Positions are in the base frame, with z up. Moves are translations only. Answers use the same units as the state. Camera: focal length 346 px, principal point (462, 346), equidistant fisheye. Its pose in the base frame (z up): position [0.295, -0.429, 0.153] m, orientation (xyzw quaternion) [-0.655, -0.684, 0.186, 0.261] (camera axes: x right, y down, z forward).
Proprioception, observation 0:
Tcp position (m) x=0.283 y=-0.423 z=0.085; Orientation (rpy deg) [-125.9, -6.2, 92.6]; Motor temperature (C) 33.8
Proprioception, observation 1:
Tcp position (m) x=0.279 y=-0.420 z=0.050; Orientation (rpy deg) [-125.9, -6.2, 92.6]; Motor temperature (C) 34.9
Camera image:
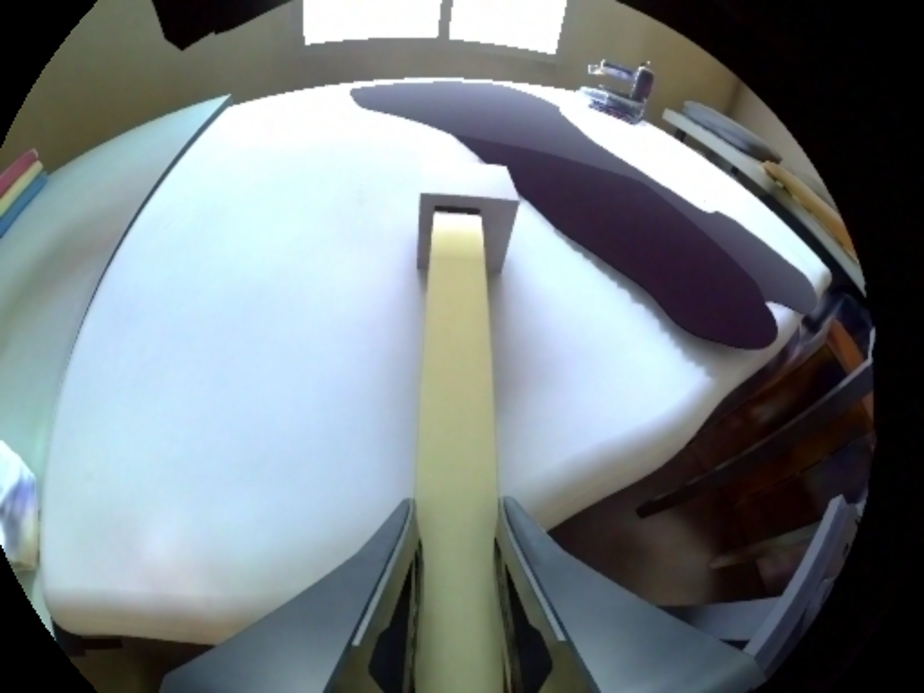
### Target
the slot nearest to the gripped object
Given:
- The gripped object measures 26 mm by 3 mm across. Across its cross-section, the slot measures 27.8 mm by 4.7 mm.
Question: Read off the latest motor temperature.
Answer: 34.9 C

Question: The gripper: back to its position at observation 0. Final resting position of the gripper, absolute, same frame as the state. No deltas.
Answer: x=0.283 y=-0.423 z=0.085
